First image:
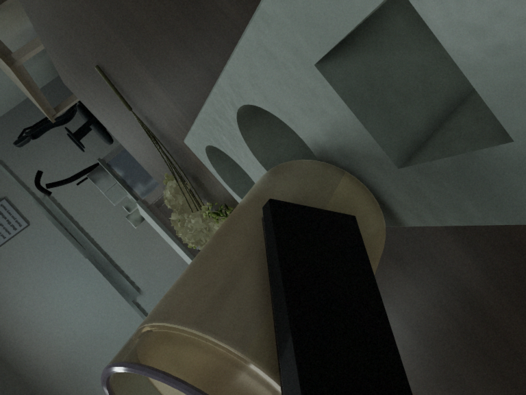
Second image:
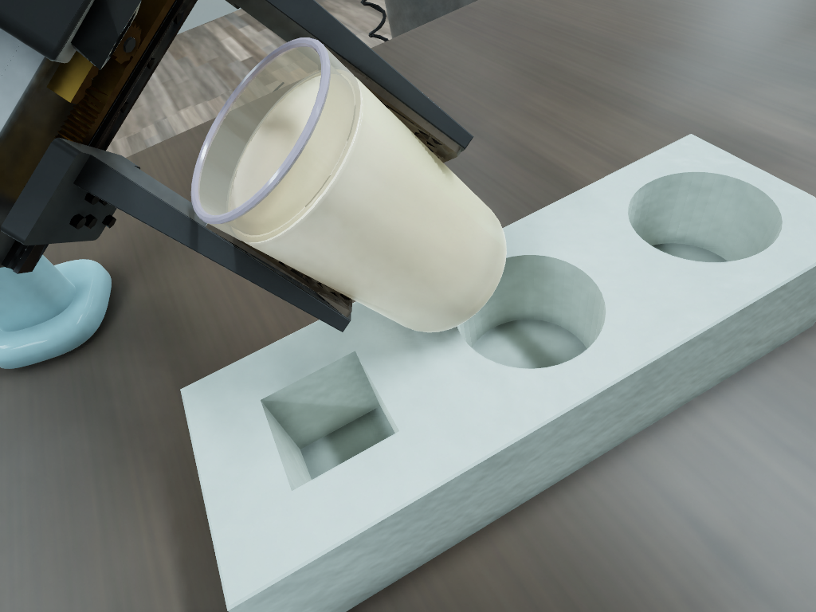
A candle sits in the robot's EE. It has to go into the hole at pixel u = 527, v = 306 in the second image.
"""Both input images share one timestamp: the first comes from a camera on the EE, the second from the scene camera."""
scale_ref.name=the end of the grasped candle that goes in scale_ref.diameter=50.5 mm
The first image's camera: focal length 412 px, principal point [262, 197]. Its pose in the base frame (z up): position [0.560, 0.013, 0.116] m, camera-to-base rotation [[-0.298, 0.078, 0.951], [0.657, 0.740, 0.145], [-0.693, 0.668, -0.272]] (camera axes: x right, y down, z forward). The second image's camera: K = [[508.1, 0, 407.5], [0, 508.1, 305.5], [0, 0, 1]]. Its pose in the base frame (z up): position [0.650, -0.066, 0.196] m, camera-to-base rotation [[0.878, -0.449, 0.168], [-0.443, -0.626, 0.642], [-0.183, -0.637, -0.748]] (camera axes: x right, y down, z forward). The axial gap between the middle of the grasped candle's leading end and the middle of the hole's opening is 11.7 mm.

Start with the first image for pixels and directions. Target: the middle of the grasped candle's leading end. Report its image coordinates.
[317, 216]
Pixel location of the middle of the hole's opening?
[281, 156]
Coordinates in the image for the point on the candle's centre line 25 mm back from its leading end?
[291, 263]
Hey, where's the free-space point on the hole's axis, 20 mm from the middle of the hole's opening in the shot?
[246, 189]
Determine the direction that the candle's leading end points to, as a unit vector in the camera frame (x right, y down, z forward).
[0.43, -0.57, 0.70]
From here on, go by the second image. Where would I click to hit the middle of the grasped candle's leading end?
[446, 268]
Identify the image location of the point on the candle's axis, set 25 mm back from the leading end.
[402, 236]
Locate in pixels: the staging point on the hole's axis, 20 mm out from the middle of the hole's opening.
[527, 267]
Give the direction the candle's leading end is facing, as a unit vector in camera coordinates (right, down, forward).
[0.61, 0.35, 0.71]
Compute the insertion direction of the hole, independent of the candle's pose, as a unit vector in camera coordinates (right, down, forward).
[0.18, 0.64, 0.75]
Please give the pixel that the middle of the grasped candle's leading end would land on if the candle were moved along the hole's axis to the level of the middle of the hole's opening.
[449, 289]
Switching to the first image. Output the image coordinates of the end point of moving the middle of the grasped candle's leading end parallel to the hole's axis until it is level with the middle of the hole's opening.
[338, 195]
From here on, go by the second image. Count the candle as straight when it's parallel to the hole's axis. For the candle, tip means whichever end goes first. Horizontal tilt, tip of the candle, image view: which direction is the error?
Right
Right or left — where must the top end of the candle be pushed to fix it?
It must be pushed to the right.
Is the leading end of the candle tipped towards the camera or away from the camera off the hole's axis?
Away
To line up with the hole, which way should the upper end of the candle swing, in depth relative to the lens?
Away from the lens
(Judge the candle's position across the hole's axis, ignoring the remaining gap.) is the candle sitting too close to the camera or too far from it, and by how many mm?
too far from the camera, 11.9 mm
